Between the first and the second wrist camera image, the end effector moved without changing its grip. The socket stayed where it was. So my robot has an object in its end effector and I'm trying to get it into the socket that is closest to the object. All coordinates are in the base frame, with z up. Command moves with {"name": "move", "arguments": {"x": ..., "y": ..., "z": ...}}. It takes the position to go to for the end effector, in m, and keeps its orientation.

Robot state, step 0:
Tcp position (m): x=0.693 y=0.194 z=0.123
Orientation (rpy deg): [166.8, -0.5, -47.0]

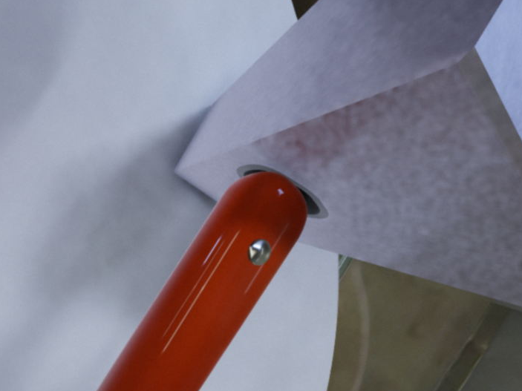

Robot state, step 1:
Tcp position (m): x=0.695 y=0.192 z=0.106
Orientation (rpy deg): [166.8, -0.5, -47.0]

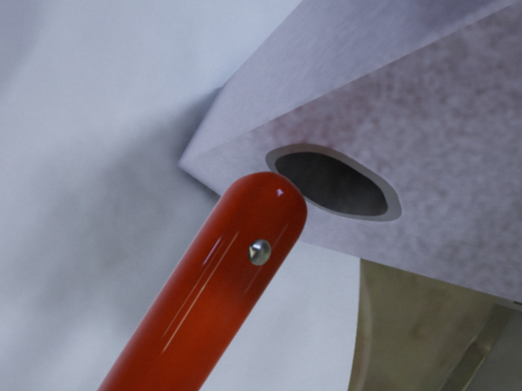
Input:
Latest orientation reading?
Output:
[166.8, -0.5, -47.0]
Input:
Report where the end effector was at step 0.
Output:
x=0.693 y=0.194 z=0.123
